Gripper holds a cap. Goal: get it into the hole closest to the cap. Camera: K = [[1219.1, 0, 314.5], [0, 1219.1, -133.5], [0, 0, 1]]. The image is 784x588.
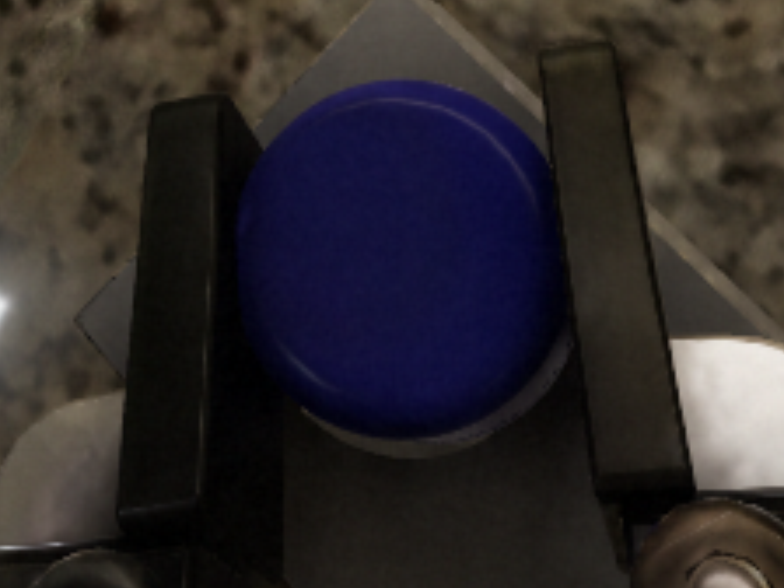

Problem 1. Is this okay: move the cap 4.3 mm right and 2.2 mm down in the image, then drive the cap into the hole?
No. That move goes the wrong way. Tilt the cap's tail end 14° down in the image, pivoting on its leading end. Shift the cap 4.3 mm left and 2.2 mm down in the image. Then push it straight in.
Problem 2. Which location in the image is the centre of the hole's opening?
(400, 291)
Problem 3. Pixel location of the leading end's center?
(430, 279)
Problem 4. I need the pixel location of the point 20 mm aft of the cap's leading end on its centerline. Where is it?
(394, 246)
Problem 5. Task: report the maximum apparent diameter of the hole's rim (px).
326 px
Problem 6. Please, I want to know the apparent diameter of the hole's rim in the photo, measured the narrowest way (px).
300 px
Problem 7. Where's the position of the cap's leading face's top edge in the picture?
(432, 131)
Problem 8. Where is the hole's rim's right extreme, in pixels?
(557, 297)
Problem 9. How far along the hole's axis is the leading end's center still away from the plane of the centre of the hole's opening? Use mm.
Hard to tell when looking along the axis: about 0 to 13 mm. A side view would help.
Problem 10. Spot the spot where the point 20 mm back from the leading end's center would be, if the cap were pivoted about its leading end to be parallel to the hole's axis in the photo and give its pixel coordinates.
(394, 307)
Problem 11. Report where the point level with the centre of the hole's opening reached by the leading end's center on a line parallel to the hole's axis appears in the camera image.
(440, 271)
